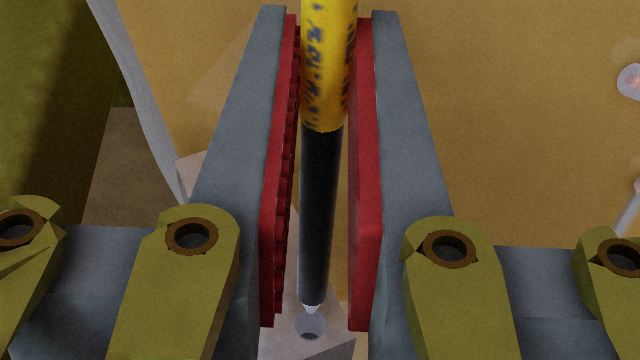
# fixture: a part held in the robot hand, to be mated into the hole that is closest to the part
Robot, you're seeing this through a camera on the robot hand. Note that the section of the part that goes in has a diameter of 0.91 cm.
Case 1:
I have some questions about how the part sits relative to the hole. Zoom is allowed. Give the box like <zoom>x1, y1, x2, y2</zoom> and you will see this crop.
<zoom>260, 260, 360, 360</zoom>
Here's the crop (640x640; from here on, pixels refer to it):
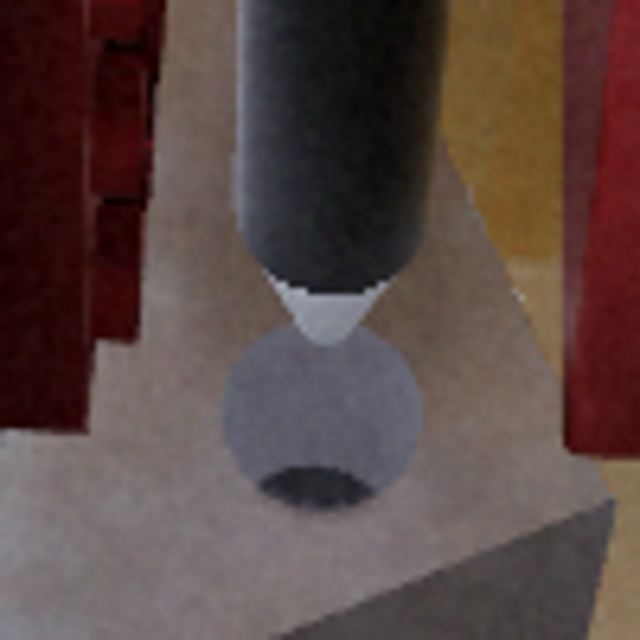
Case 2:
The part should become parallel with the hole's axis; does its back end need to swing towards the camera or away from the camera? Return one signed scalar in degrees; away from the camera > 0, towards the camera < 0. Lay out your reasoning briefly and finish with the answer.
If it were straight, the part would be seen about 22° from end-on
It's seen about 25° from end-on
Its back end leans 25 - 22 = 3° away from the camera, so its leading end points towards the camera
So: -3
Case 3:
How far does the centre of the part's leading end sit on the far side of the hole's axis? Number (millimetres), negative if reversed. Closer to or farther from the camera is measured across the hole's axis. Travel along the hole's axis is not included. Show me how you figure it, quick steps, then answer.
Leading end at x=325, y=332, hole at x=321, y=413
Gap along the axis ≈ 1.1 mm
Pushed straight in, it lands at x=324, y=341
Its miss has a component of 72.0 px away from the camera
Scale that way ≈ 19.33 px/mm
Offset = 72.0 / 19.33 = 3.7 mm
So: 3.7
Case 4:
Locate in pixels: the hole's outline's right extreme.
x=423, y=420
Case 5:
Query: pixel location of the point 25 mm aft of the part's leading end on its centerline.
x=339, y=91
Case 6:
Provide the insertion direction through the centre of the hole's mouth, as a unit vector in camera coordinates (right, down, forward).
[-0.04, 0.53, 0.84]
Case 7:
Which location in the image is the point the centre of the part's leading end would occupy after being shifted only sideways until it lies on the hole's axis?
x=322, y=404
